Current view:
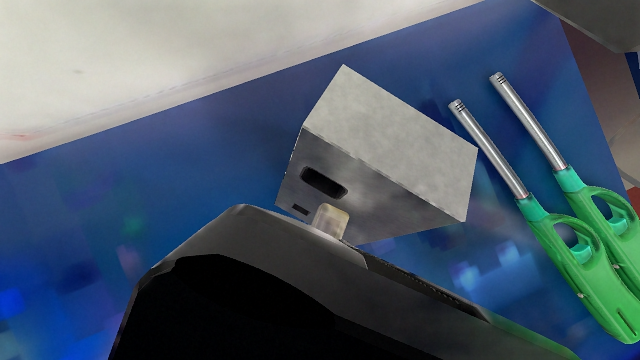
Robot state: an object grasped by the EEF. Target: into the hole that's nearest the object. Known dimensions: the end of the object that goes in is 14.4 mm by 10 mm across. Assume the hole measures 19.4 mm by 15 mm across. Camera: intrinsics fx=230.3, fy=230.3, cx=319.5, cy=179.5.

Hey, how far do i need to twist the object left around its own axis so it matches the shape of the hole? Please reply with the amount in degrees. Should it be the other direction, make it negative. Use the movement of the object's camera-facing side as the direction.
0.4
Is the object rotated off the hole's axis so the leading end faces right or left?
Left
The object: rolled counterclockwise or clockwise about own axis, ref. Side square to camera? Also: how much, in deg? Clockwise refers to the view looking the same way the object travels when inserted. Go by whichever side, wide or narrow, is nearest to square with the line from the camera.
13.0 degrees clockwise
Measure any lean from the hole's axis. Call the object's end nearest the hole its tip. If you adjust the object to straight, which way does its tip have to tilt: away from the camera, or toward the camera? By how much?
Away from the camera, 3.9 degrees
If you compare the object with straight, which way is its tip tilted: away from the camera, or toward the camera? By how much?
Toward the camera, 3.9 degrees
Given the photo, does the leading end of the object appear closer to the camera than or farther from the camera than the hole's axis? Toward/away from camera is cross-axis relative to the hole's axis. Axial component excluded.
Farther
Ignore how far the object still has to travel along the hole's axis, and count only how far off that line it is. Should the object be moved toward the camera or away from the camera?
toward the camera
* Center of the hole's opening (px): [322, 184]
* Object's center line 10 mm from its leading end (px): [327, 228]
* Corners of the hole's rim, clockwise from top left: [306, 165], [348, 189], [336, 199], [299, 178]
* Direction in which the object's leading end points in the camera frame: [0.37, -0.85, 0.38]
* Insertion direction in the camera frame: [0.43, -0.79, 0.43]
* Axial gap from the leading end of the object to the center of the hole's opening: 3.1 mm
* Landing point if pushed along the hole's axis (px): [337, 203]
